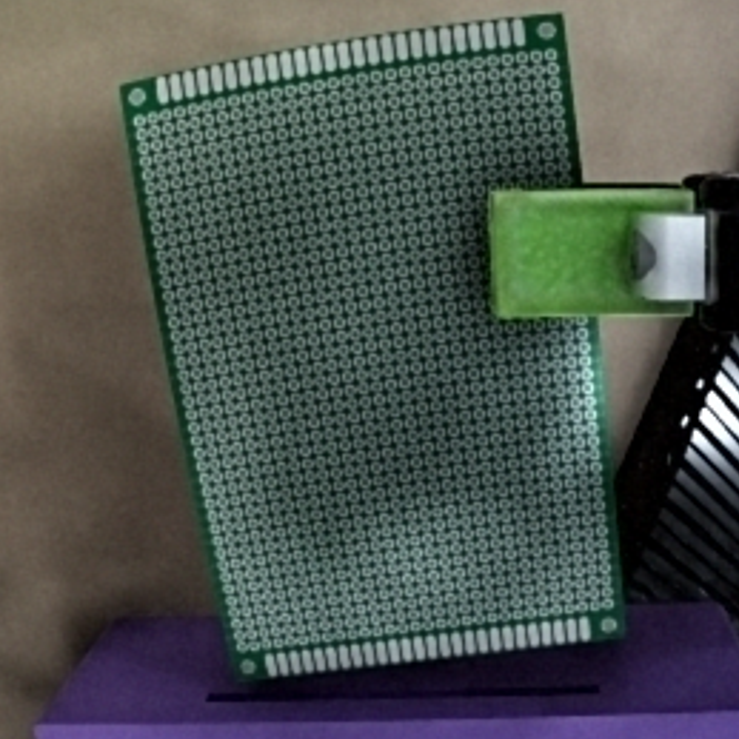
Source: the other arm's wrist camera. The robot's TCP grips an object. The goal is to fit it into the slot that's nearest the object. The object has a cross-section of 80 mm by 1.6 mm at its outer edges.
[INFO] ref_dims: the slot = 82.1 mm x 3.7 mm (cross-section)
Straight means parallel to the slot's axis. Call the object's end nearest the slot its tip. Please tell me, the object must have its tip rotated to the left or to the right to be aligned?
To the left.
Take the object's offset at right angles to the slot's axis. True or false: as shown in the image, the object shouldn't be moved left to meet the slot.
False
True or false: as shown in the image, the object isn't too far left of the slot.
True
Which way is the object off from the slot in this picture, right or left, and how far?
Right, 6.1 mm
